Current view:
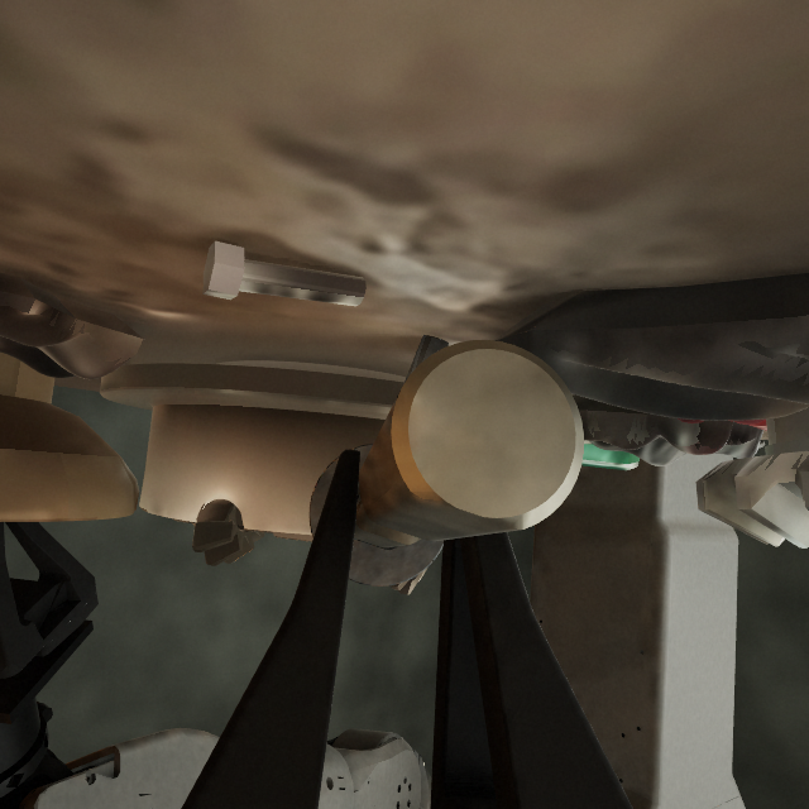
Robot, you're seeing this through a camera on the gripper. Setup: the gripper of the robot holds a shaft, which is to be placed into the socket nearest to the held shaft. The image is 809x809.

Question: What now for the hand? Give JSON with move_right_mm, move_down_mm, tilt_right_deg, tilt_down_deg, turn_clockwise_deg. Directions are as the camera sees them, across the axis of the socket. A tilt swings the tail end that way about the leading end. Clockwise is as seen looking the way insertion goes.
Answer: {"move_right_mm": 0.4, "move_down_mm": 0.3, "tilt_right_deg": -10, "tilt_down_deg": 7, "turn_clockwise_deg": 0}
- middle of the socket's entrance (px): (379, 513)
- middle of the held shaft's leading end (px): (375, 514)
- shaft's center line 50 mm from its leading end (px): (395, 500)
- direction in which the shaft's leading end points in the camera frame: [-0.13, 0.23, 0.96]
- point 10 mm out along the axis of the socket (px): (376, 515)

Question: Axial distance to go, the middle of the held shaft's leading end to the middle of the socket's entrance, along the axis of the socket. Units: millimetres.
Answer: Unclear from nearly end-on: roughly 0 to 17 mm. A look from the side would help.
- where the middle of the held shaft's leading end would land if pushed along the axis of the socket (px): (378, 513)
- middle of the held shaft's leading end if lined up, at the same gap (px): (377, 515)
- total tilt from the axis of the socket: 12 deg
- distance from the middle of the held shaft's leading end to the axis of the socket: 1 mm
